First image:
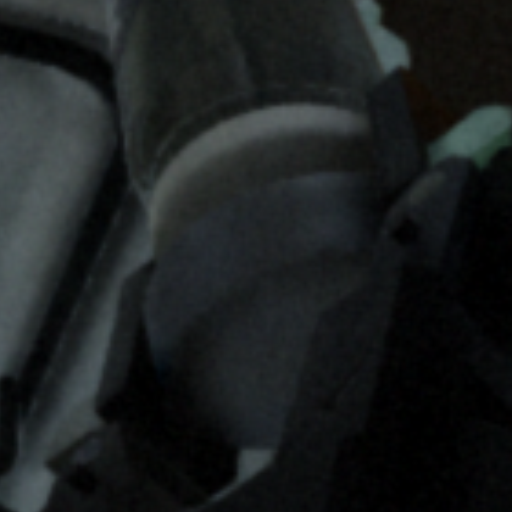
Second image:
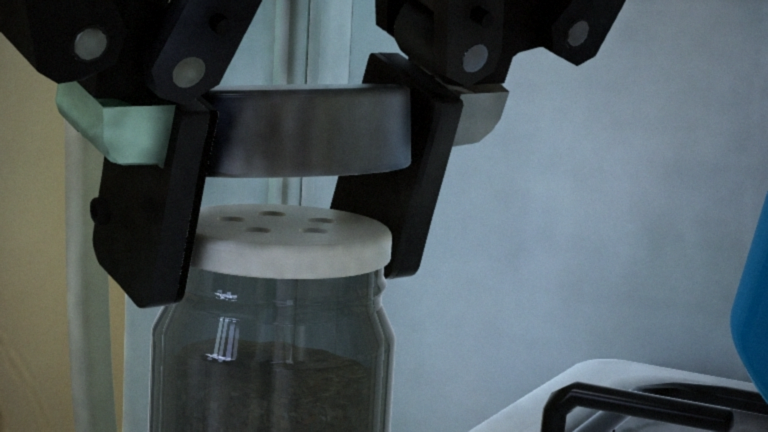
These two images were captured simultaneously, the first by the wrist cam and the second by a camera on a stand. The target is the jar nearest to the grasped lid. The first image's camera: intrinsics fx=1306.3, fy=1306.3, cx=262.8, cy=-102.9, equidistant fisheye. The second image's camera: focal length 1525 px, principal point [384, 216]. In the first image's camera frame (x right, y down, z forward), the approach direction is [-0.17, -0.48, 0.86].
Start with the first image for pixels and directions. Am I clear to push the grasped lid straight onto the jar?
Not yet. Tilt the grasped lid's tail end 3° left and 5° closer to the camera, pivoting on its leading end. Move the grasped lid 1 mm right. Then push it straight on.
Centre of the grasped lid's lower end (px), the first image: [298, 281]
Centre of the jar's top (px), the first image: [289, 234]
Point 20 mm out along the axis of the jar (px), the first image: [317, 335]
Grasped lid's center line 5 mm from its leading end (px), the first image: [308, 308]
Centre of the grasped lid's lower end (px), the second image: [284, 168]
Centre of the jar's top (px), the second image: [279, 222]
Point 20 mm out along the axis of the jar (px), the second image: [284, 107]
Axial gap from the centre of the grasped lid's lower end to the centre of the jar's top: 10 mm
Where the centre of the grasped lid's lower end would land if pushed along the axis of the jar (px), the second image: [282, 222]
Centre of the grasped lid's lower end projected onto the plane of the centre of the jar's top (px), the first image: [285, 235]
